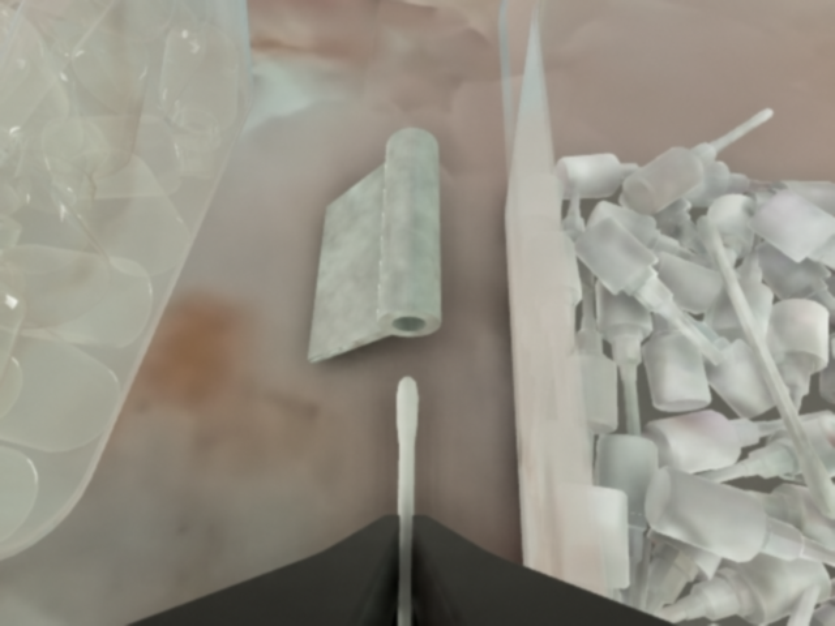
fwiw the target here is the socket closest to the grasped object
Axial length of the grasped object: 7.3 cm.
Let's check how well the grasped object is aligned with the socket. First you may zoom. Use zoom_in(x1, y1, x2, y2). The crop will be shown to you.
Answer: zoom_in(260, 260, 540, 540)
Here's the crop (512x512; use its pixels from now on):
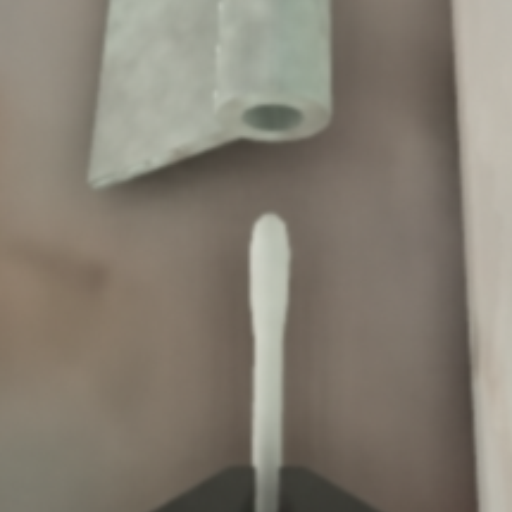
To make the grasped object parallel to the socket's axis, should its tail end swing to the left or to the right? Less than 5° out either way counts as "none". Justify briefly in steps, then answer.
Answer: Leading end at (270, 214)
20 mm back along its center line: (267, 412)
If it were straight, that would be at (266, 411)
The difference has a component of 1.7 px to the right
At about 10.14 px/mm, that's 1.7 / 10.14 = 0.2 mm
Its tail end leans asin(0.2 / 20) = 1° that way, so its leading end points to the left
So: none
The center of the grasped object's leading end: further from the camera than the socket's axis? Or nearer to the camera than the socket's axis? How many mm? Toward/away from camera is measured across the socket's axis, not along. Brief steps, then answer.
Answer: Leading end at (270, 214), socket at (272, 118)
Gap along the axis ≈ 9.9 mm
Pushed straight in, it lands at (271, 130)
Its miss has a component of 12.7 px further from the camera
Scale that way ≈ 3.75 px/mm
Offset = 12.7 / 3.75 = 3.4 mm
So: Further, 3.4 mm
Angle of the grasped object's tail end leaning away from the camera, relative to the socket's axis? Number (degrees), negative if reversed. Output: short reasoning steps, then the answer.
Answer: If it were straight, the grasped object would be seen about 71° from end-on
It's seen about 79° from end-on
Its tail end leans 79 - 71 = 8° further from the camera, so its leading end points nearer to the camera
So: 8
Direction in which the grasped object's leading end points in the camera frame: [0.00, -0.95, 0.32]
